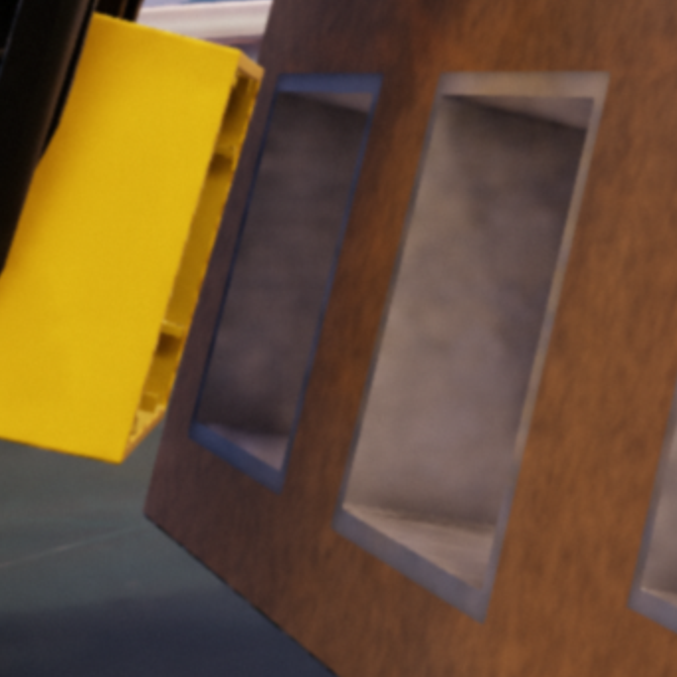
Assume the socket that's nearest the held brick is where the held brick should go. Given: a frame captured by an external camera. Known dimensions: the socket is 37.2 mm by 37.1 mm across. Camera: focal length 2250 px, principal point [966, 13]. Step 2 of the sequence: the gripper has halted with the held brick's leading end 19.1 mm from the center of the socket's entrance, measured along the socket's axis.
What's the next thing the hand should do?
Swing the held brick's back end 3 degrees down in the image and 17 degrees closer to the camera, pivoting on its leading end. Move the held brick 10.5 mm closer to the camera. Then guide it straight in.

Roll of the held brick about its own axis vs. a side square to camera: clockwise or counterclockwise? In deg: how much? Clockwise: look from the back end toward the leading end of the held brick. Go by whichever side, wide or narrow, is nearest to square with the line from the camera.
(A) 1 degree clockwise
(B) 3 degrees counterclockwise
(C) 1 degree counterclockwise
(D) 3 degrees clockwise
D

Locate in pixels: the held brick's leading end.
[199, 248]

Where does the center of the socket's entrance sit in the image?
[459, 317]

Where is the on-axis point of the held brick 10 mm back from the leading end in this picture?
[73, 218]

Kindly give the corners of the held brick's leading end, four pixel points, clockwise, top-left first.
[242, 50], [265, 68], [163, 420], [120, 466]

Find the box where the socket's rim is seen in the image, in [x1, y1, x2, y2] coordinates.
[342, 94, 595, 591]

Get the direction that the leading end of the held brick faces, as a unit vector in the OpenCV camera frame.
[0.94, 0.27, 0.22]

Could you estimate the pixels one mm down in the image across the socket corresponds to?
12.5

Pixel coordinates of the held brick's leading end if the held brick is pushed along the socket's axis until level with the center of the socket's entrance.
[423, 292]

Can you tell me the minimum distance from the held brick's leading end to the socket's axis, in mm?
10.6 mm
